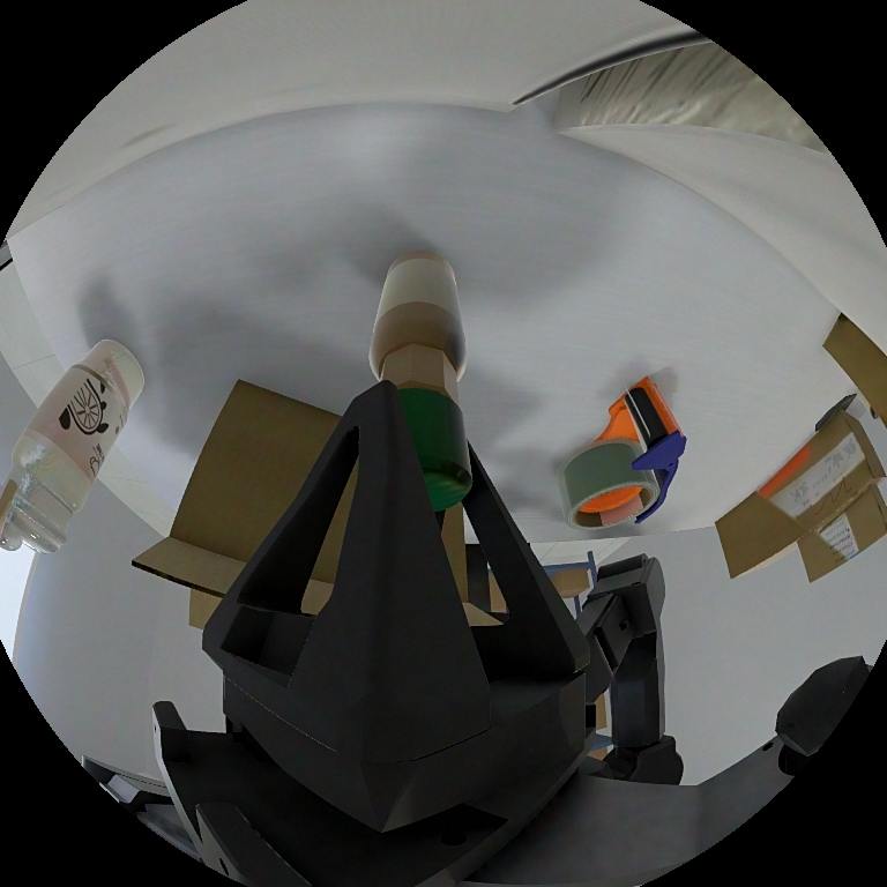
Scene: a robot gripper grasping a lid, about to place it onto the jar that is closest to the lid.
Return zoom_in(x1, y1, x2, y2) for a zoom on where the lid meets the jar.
zoom_in(320, 330, 480, 490)
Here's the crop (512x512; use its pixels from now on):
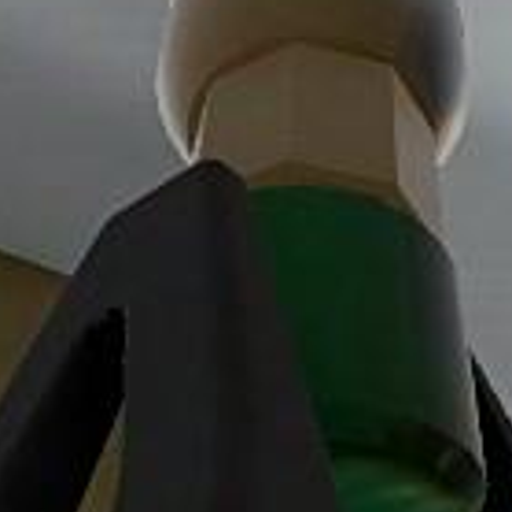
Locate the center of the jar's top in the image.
(306, 267)
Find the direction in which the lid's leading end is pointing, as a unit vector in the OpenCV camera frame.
[-0.07, -0.82, 0.56]
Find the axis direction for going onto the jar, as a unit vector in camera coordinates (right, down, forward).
[-0.02, -0.78, 0.63]
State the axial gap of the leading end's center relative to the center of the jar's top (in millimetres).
5.1
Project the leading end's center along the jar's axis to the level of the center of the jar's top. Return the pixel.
(297, 264)
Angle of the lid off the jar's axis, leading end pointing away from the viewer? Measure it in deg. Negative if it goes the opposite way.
-4
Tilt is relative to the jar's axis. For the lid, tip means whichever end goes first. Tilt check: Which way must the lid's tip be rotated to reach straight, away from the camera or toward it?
The tip must be rotated 4° away from the camera.
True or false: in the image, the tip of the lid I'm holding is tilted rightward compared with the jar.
False
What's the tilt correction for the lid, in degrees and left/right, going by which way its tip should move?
3° right
